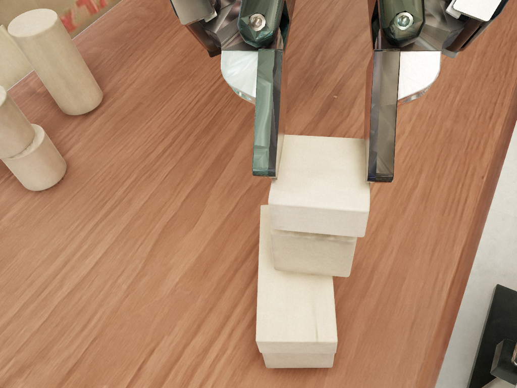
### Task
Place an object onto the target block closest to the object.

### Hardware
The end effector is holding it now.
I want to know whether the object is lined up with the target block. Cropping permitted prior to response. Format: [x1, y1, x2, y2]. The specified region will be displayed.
[220, 150, 410, 340]
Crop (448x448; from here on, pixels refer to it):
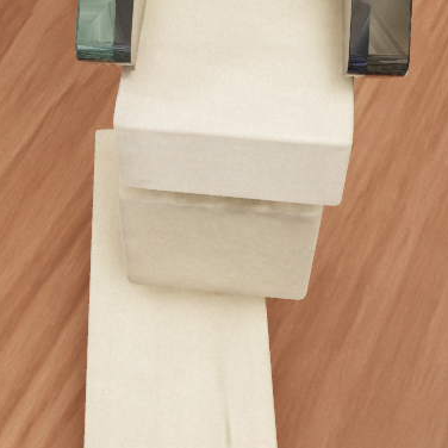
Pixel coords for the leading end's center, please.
[236, 112]
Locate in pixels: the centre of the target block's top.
[225, 117]
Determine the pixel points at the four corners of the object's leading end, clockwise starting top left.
[146, 29], [345, 42], [341, 209], [118, 188]
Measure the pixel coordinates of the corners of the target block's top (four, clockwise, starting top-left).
[140, 34], [328, 44], [324, 213], [113, 196]
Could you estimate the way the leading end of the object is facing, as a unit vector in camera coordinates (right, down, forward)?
[0.09, 0.61, 0.79]
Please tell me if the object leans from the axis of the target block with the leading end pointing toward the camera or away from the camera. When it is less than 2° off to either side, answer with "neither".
neither
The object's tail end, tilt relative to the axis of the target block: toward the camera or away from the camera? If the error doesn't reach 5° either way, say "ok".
ok
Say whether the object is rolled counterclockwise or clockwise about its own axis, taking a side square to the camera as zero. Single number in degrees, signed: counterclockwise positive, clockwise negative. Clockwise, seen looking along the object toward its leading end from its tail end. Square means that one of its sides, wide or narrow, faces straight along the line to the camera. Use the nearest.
-3
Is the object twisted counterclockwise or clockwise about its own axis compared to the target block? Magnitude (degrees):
1° clockwise
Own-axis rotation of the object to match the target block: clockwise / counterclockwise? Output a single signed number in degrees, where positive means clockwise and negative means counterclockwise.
-1
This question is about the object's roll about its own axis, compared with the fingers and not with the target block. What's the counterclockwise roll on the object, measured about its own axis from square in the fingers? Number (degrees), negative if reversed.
-2
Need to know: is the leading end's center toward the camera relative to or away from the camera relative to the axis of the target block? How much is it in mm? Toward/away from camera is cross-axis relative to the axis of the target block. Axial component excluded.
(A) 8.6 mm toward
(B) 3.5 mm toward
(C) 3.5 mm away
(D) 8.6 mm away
B
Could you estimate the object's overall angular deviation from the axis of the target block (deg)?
1
